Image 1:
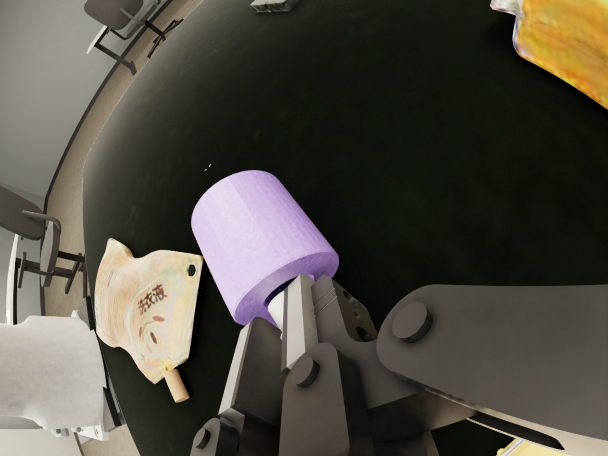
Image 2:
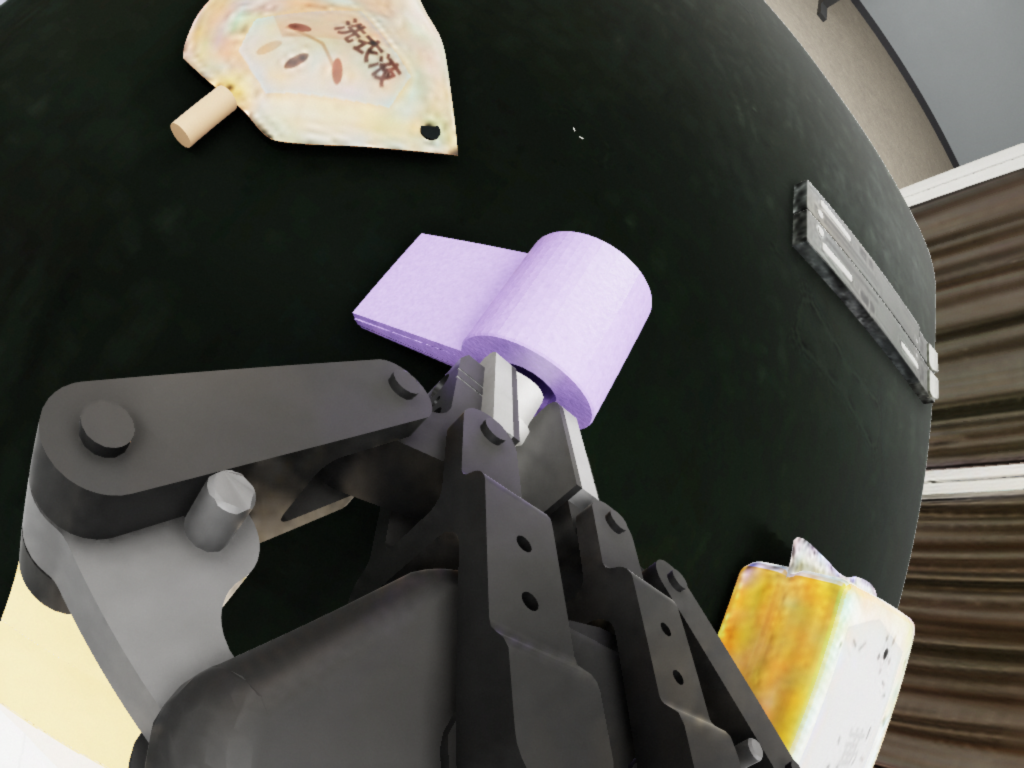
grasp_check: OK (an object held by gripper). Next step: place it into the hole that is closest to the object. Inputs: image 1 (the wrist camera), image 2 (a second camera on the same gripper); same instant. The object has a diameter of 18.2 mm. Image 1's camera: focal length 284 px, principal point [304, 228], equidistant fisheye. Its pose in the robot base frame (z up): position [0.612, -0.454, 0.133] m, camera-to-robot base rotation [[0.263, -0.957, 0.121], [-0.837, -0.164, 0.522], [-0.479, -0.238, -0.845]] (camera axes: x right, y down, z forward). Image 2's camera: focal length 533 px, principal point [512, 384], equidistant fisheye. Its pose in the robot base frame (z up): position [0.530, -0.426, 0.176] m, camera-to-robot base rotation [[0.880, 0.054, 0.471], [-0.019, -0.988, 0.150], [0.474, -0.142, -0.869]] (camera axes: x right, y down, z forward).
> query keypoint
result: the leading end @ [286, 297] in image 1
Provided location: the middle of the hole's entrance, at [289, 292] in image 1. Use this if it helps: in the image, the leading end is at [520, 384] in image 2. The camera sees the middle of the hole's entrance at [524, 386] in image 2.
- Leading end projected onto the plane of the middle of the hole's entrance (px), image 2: [521, 382]
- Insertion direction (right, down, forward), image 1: [-0.53, -0.69, 0.49]
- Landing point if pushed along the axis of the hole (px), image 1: [285, 295]
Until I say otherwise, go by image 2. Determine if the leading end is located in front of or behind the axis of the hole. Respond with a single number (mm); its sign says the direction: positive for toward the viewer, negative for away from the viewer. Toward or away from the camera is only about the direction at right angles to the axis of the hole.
+1.1
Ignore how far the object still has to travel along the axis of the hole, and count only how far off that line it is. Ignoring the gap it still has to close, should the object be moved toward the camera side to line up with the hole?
No
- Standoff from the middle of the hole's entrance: 0.7 mm
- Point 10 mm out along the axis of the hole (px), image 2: [506, 415]
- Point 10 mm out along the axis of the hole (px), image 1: [304, 316]
